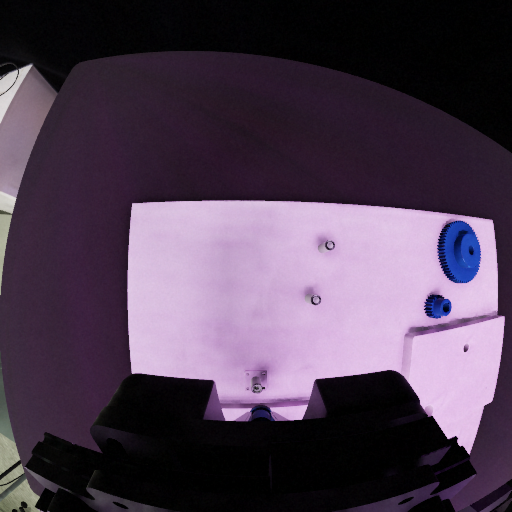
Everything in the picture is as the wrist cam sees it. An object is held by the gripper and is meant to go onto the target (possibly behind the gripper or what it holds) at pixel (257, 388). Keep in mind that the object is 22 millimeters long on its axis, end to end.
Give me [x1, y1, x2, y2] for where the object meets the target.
[220, 350, 320, 450]
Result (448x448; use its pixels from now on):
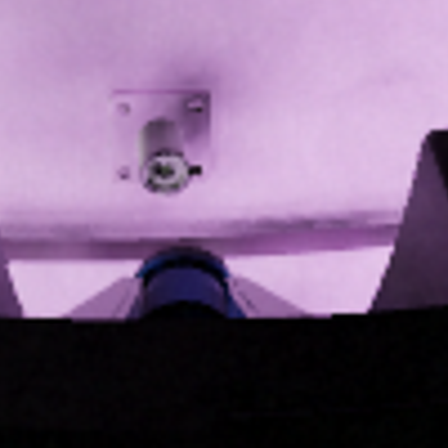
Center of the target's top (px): (165, 174)
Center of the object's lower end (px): (183, 285)
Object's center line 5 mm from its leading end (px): (183, 303)
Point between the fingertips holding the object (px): (179, 300)
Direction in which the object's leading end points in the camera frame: [0.01, 0.06, 1.00]
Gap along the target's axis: 26 mm
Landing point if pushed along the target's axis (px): (171, 209)
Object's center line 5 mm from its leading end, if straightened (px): (185, 302)
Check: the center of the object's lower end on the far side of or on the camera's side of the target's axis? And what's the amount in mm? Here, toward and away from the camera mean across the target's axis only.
Far side, 7 mm
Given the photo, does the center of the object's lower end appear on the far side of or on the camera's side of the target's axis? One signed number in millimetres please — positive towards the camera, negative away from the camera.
-7
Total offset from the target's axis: 7 mm
